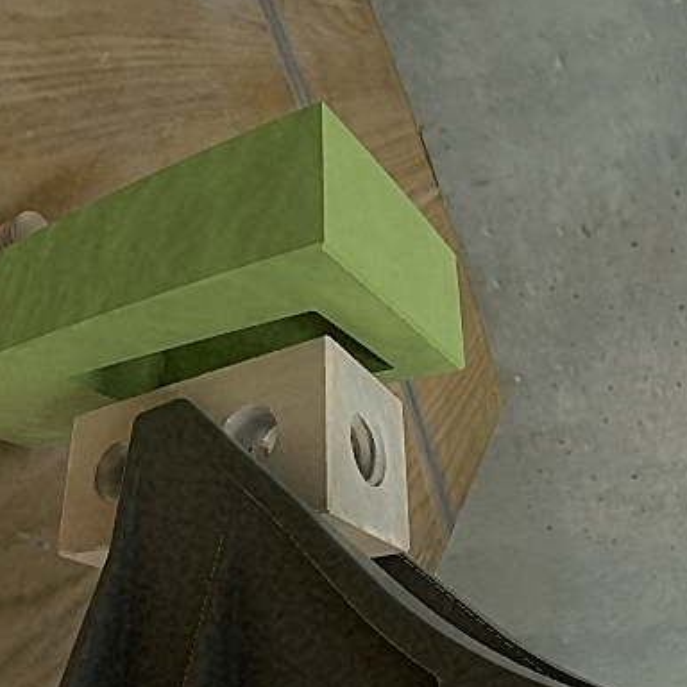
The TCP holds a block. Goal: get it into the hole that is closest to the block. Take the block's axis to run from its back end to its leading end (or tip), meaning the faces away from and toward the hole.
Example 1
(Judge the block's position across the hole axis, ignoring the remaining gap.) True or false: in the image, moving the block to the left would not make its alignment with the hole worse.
True

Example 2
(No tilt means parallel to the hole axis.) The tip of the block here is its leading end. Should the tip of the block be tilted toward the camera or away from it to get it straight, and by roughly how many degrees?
Toward the camera, 8.1°

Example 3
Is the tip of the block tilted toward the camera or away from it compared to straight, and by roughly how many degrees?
Away from the camera, 8.1°

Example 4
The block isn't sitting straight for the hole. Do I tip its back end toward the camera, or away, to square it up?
Away
